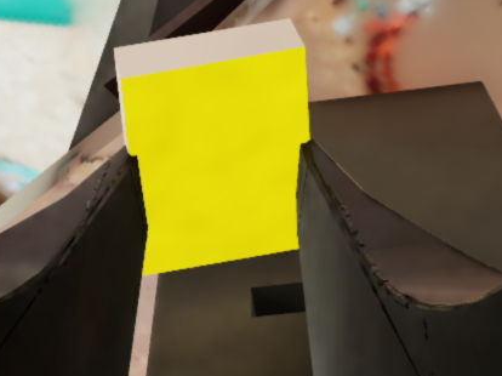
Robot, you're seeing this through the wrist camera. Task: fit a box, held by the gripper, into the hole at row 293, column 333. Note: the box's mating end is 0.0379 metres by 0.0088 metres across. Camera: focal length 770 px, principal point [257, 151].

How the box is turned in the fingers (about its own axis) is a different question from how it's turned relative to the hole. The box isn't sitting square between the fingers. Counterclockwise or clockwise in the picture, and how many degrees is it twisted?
Counterclockwise, 14.1°

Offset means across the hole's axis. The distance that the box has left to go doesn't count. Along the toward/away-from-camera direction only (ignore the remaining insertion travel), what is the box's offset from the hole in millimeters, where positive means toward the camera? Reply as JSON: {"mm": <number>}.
{"mm": 1.8}

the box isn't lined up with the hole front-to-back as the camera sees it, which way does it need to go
back, away from the camera

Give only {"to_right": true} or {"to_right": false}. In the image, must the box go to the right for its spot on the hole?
{"to_right": true}

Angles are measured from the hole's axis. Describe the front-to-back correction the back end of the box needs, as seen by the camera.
Leaning away from the camera

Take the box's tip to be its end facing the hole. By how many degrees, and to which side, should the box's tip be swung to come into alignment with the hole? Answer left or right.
9.4 degrees, right

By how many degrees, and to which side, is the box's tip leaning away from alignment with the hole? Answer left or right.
9.4 degrees, left

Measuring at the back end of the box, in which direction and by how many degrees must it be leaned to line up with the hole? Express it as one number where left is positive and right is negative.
+9.4°

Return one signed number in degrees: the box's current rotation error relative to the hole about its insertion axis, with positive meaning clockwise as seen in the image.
-13.3

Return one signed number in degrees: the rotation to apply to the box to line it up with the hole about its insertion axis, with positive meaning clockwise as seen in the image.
13.3
